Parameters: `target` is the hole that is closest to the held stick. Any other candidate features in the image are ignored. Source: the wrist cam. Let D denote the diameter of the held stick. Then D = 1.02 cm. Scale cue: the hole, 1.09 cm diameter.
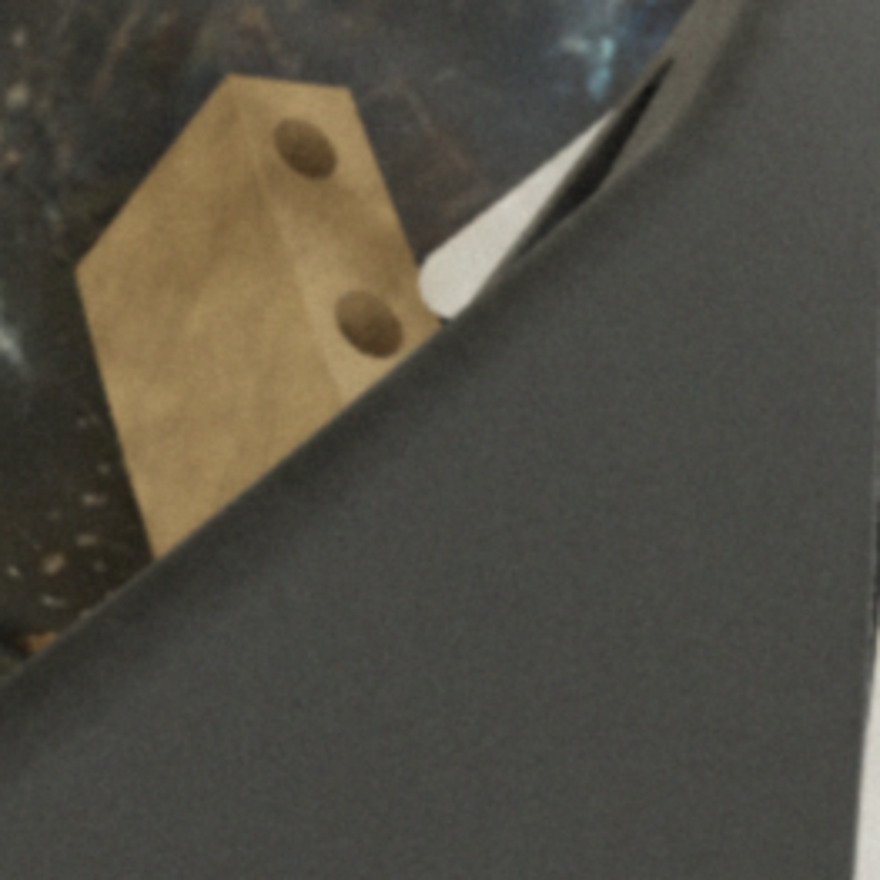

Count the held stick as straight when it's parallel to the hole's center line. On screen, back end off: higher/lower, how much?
Lower, 2°
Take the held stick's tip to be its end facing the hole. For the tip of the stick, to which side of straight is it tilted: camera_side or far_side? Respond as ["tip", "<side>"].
["tip", "far_side"]
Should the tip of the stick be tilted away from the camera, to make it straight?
No
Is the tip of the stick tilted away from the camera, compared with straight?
Yes
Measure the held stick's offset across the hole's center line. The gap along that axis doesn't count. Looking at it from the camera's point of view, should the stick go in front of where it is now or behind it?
front
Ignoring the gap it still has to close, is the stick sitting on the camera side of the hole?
No
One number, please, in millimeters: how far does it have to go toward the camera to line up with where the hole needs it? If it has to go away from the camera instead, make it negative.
+8 mm
